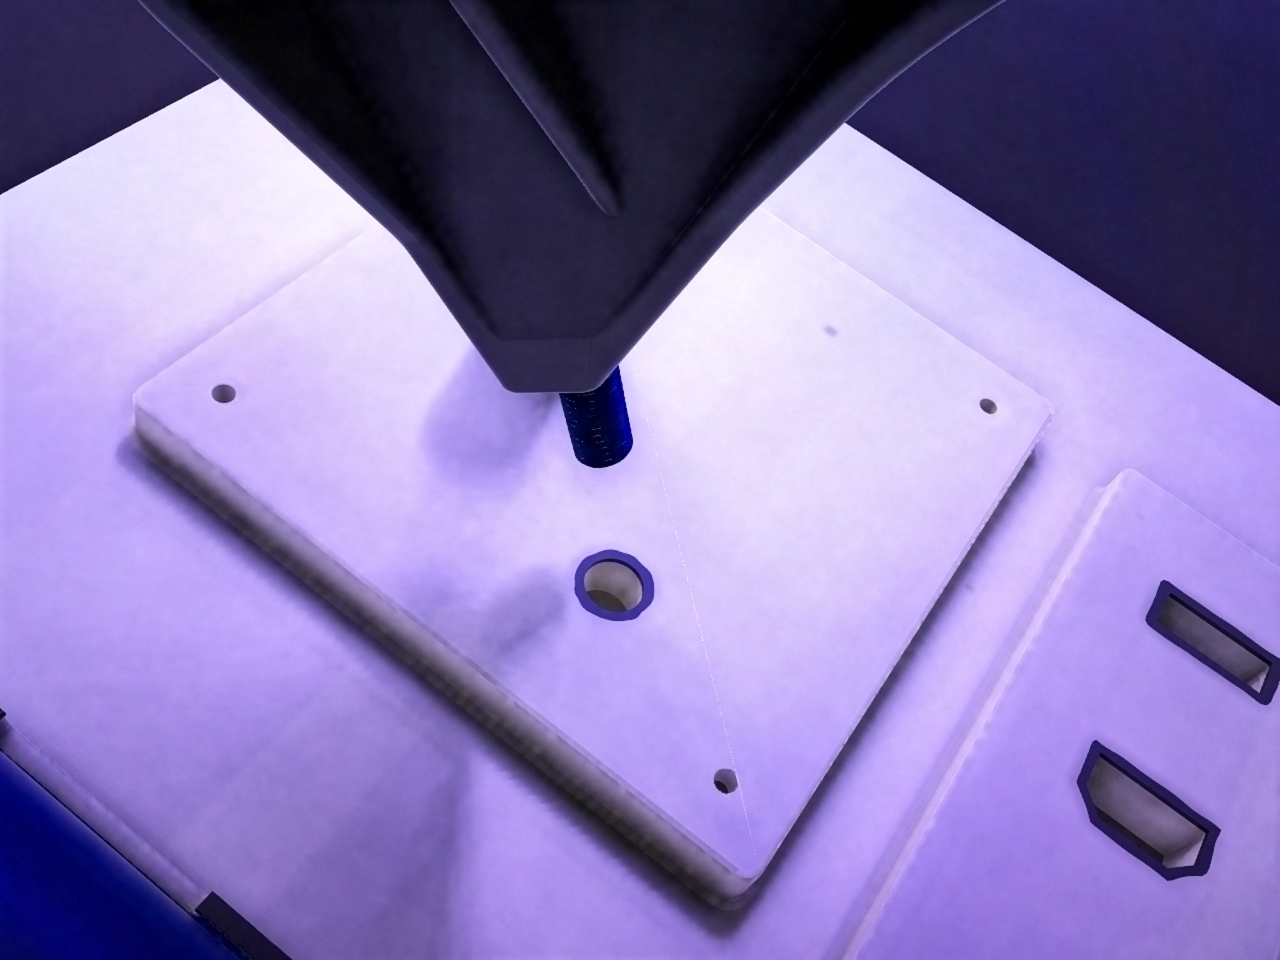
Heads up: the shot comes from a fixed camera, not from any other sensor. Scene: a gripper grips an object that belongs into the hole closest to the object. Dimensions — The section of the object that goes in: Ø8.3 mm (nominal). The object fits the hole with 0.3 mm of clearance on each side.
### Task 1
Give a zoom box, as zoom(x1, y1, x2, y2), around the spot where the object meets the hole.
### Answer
zoom(460, 330, 760, 630)
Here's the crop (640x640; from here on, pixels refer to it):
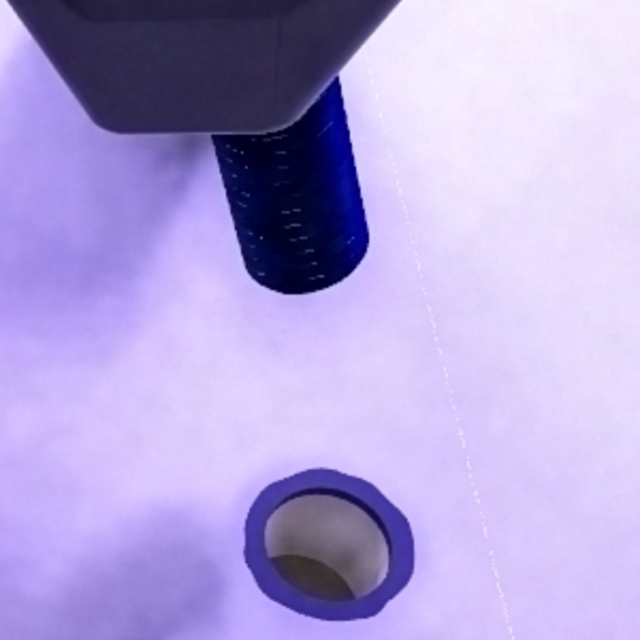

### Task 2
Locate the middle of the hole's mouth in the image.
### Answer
[328, 543]

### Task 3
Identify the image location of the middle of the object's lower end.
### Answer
[306, 248]

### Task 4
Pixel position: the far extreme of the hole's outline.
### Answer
[349, 493]

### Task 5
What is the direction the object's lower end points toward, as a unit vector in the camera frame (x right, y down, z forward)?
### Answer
[0.12, 0.64, 0.76]

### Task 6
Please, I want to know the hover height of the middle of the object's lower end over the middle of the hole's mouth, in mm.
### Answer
19 mm

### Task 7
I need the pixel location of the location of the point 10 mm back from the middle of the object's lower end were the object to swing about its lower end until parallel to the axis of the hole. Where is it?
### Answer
[344, 152]

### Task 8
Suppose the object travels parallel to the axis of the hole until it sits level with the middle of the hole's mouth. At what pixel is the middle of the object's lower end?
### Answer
[244, 408]

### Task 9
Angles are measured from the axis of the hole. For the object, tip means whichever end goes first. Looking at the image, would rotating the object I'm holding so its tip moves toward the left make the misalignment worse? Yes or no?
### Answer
No

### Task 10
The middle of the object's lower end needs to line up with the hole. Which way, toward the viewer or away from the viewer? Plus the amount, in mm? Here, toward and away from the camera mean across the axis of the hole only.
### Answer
toward, 7 mm
